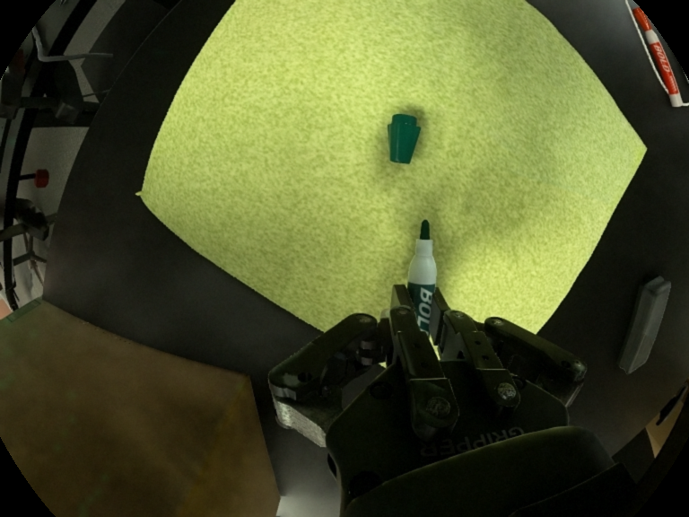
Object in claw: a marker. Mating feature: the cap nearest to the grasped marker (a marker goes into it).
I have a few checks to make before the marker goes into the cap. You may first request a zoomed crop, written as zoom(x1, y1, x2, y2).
zoom(370, 130, 520, 280)
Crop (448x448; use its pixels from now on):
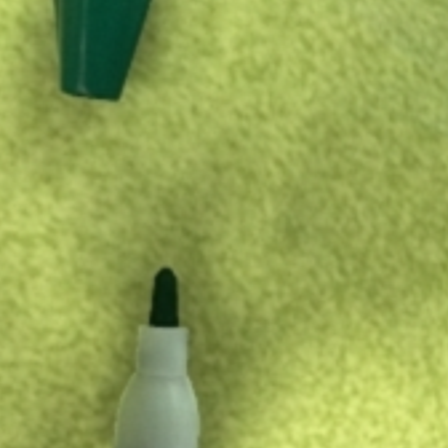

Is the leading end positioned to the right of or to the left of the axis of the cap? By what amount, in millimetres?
right, 20.0 mm

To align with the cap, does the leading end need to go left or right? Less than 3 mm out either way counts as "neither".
left

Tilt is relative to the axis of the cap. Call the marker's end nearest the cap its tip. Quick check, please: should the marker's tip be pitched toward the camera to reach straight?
Yes

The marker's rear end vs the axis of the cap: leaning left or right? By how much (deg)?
right, 7 deg

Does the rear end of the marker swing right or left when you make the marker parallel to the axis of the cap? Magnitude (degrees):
left, 7 deg

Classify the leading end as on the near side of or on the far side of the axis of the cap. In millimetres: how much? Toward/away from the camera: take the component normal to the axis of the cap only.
Can't tell exactly from this view: somewhere between 9.0 mm to the near side and 19.0 mm to the far side. I'd look again from closer, or from another side.

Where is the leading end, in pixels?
[166, 267]

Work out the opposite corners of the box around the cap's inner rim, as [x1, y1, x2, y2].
[62, 92, 117, 101]

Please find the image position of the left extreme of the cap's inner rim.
[62, 93]

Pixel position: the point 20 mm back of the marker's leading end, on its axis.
[161, 367]

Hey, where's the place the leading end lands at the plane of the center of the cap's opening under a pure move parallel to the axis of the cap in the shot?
[189, 111]

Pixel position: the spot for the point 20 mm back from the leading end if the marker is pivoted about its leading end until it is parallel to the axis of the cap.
[149, 362]

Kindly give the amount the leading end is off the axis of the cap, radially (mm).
20.2 mm
